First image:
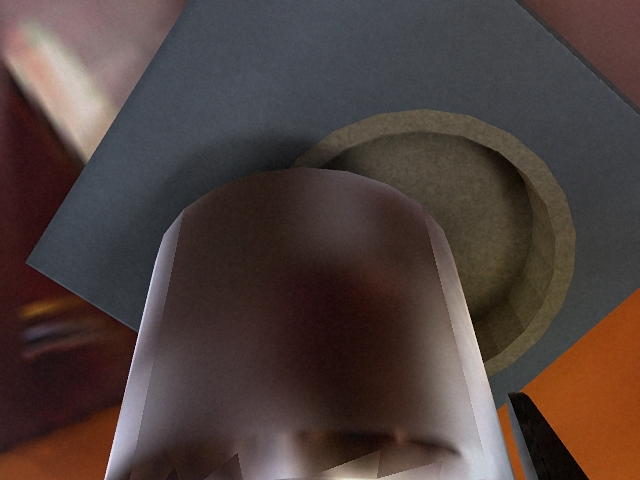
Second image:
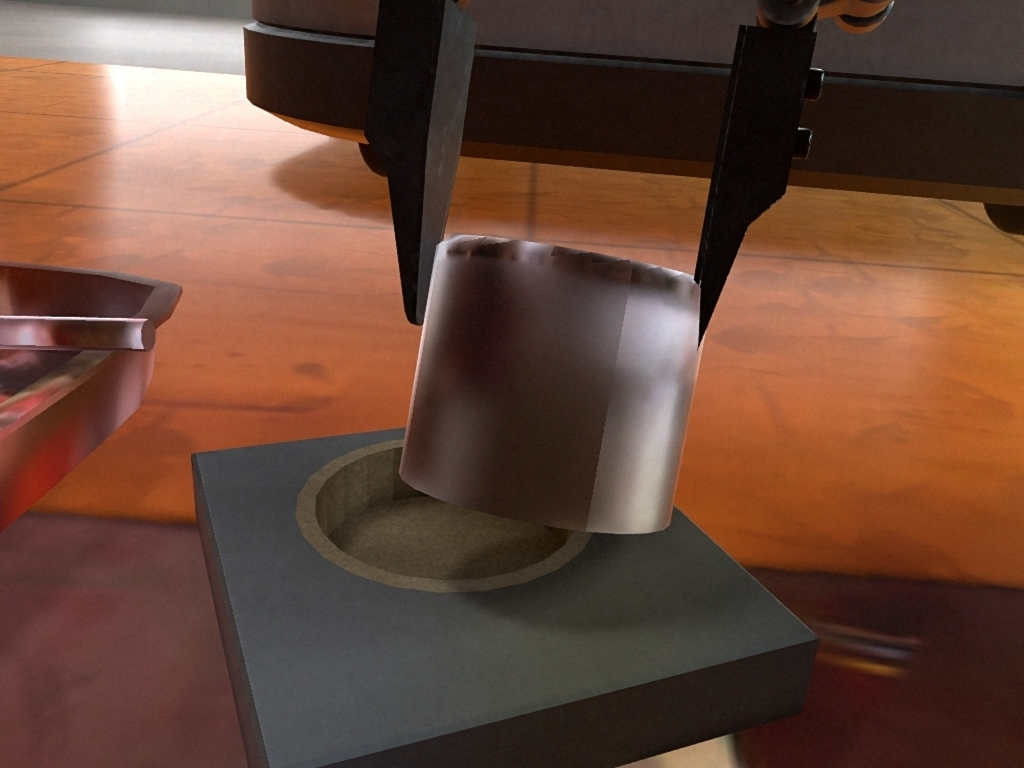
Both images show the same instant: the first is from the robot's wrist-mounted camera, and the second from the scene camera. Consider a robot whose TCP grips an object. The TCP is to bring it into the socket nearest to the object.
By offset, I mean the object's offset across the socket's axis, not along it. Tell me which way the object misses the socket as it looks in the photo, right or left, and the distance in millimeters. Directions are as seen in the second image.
Right, 17.3 millimeters

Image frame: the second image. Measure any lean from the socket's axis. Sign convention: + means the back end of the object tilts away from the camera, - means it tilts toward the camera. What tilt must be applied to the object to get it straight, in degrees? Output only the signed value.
-19

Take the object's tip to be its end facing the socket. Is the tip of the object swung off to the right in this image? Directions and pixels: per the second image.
No.

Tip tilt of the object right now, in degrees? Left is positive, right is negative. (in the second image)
+6°

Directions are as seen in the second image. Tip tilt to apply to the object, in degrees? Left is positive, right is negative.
-6°

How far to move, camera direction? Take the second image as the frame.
10.5 mm away from the camera.
